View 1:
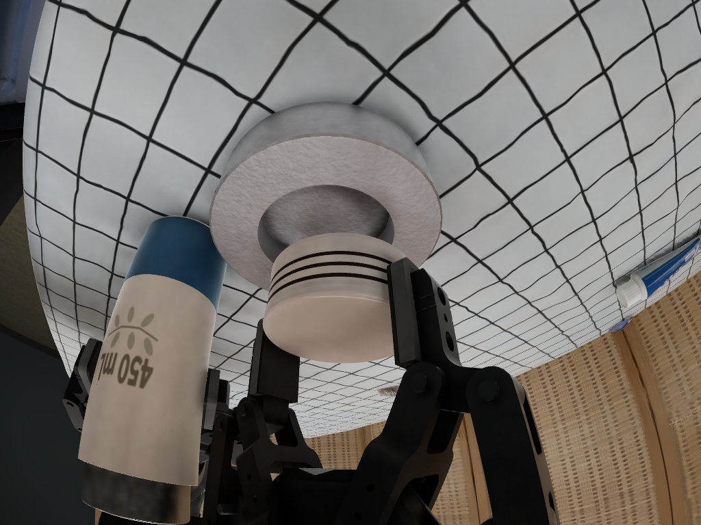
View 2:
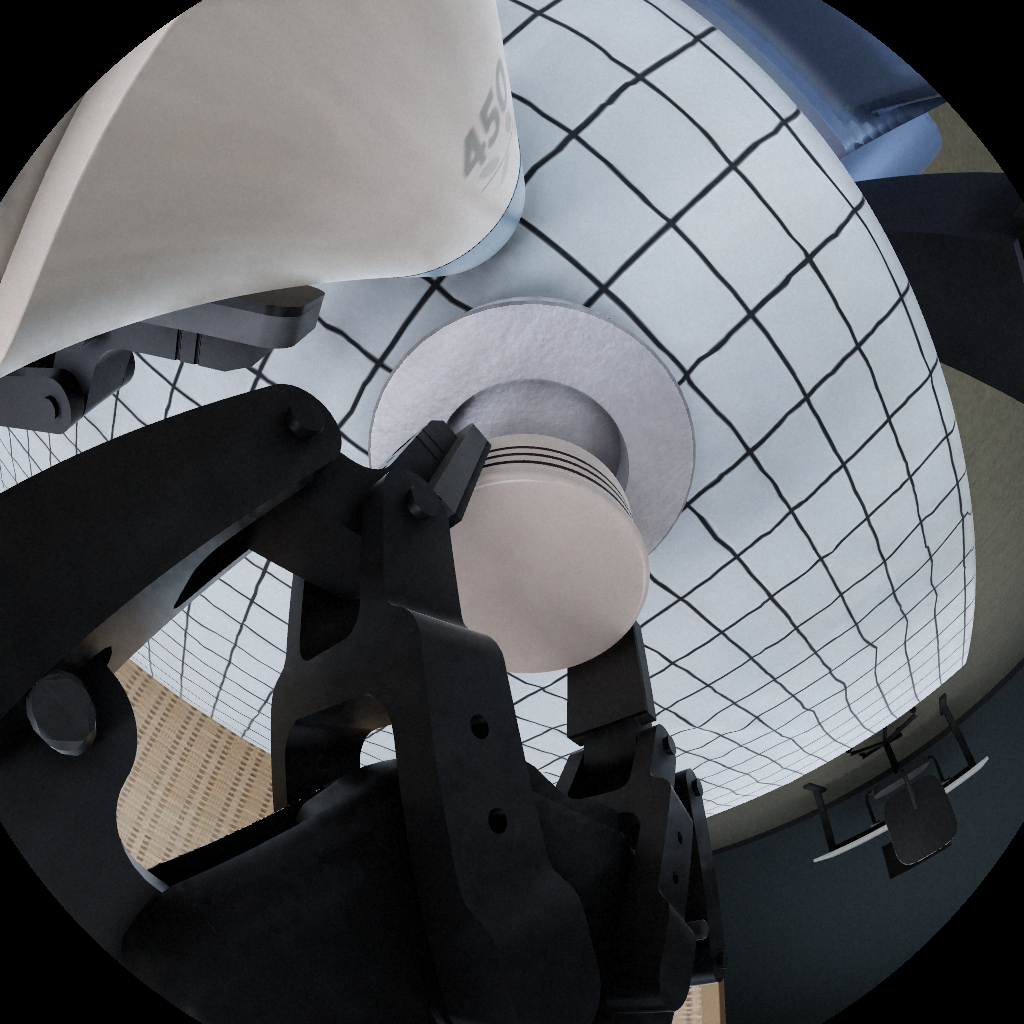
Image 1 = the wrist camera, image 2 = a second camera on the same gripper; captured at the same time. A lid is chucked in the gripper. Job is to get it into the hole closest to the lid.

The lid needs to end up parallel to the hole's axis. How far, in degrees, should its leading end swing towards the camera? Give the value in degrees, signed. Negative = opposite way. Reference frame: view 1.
-0.3

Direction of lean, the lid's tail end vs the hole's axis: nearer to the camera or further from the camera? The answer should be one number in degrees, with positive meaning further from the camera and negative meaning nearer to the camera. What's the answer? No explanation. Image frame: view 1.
+0.3

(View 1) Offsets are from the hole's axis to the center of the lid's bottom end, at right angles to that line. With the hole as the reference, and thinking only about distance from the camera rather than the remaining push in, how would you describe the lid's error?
Further from the camera than the target

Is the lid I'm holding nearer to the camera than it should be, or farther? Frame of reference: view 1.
It's farther than it should be.

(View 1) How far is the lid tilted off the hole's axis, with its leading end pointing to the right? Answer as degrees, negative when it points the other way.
+3.6

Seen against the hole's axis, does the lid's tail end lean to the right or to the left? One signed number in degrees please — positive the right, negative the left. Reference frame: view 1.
-3.6
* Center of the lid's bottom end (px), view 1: [342, 281]
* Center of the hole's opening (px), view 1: [326, 239]
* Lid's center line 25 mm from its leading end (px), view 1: [341, 332]
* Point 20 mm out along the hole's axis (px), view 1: [326, 272]
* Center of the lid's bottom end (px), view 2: [525, 535]
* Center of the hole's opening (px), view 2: [530, 475]
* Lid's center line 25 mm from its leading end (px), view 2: [522, 589]
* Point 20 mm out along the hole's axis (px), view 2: [529, 506]
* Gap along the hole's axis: 25.2 mm
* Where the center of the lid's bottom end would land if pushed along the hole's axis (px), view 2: [528, 493]
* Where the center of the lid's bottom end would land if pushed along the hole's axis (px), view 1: [340, 240]
